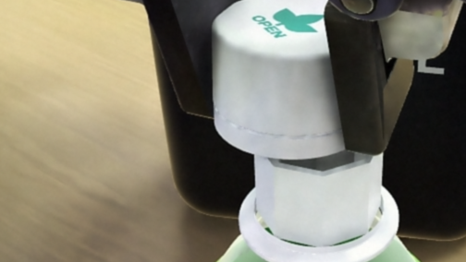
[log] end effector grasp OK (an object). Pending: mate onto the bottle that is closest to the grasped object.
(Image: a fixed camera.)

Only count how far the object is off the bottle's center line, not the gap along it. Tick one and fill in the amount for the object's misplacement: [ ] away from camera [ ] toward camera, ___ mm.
Away from camera, 1.9 mm

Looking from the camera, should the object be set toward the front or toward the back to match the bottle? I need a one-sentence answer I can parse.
It should be set toward the front.

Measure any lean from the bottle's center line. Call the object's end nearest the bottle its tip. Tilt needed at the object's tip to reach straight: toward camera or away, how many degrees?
Away, 3°

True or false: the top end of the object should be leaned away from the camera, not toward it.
False

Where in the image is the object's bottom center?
(292,119)

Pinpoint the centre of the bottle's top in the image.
(319,137)

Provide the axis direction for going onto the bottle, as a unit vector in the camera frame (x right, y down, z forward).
[-0.02, 0.88, 0.47]

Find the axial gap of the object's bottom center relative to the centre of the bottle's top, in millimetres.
2.9

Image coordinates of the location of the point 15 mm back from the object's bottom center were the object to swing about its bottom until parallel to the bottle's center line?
(291,50)

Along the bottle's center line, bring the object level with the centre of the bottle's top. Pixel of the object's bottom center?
(292,132)
